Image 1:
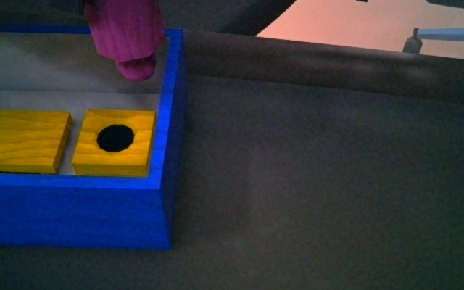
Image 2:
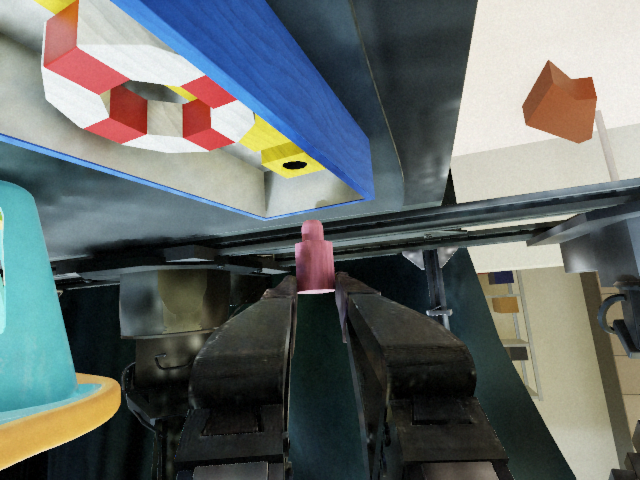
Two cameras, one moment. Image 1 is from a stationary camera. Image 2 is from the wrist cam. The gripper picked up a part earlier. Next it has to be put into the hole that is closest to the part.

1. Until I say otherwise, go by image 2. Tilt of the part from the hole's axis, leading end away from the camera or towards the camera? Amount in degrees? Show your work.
If it were straight, the part would be seen about 77° from end-on
It's seen about 73° from end-on
Its tail end leans 77 - 73 = 4° towards the camera, so its leading end points away from the camera
Answer: Away, 4°

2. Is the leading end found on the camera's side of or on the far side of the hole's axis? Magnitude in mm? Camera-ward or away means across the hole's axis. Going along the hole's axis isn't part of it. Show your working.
Image 2: leading end at x=311, y=221, hole at x=294, y=166
Image 1: leading end at x=139, y=73, hole at x=115, y=135
Let g be the gap along the axis, d the offset away from image 2's camera, and s the offset to the right in image 2
s ≈ 6.0 mm
In image 2 it looks 25.7 mm out along the axis: 0.92 g + 0.38 d - 0.01 s = 25.7
In image 1 it looks 14.8 mm out along the axis: 0.67 g - 0.54 d + 0.5 s = 14.8
Solving: g = 24.5 mm, d = 8.5 mm
Answer: Far side, 8.5 mm
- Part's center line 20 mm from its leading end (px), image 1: x=123, y=9
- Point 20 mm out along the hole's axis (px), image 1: x=103, y=87
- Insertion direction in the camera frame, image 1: [-0.01, 0.64, 0.77]
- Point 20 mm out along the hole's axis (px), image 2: x=297, y=209
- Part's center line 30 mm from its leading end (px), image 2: x=315, y=285
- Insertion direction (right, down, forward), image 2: [-0.07, -0.98, 0.17]
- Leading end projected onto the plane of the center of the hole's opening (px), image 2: x=308, y=173
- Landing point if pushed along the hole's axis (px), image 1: x=149, y=132

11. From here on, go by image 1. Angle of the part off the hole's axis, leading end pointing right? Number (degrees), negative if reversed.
3
